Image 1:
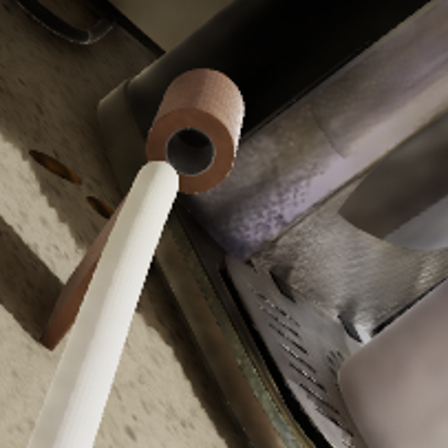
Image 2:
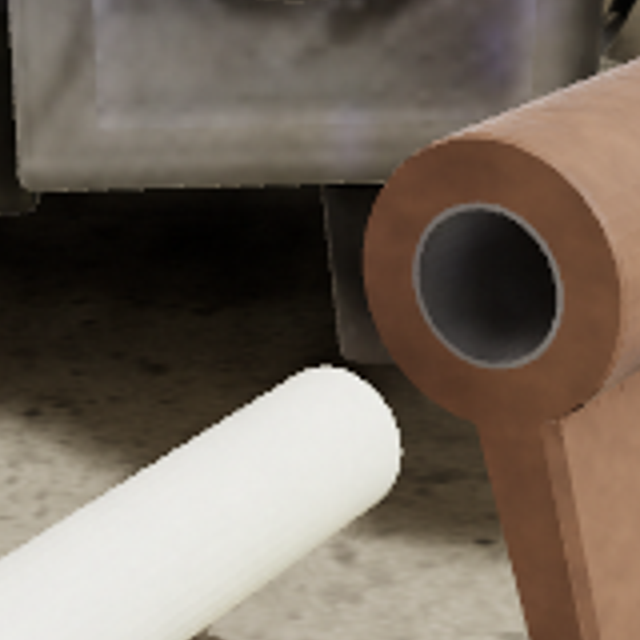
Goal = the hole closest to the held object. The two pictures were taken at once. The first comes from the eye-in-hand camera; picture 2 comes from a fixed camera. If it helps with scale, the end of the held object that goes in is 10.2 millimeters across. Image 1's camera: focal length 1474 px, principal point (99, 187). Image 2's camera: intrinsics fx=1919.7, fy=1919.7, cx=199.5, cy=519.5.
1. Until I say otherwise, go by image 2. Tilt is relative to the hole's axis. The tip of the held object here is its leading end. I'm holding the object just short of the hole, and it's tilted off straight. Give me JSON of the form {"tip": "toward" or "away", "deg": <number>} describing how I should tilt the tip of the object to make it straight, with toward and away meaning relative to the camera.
{"tip": "away", "deg": 2.8}

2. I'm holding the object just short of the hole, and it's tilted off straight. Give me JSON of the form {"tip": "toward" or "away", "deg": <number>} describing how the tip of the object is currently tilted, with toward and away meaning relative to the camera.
{"tip": "toward", "deg": 2.8}

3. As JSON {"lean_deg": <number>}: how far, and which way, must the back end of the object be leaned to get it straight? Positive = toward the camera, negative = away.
{"lean_deg": 2.8}

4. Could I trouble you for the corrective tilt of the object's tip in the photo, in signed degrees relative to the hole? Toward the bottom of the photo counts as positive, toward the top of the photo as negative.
+2.9°

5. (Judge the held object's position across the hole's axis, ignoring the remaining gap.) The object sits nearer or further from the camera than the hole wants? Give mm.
Further, 5.1 mm.

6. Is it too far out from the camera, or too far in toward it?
Too far out from the camera, 5.1 mm.

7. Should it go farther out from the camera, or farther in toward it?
Farther in toward the camera, 5.1 mm.

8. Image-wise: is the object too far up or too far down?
Too far down

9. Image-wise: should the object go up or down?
Up

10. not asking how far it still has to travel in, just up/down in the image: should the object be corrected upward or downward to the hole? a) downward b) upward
b
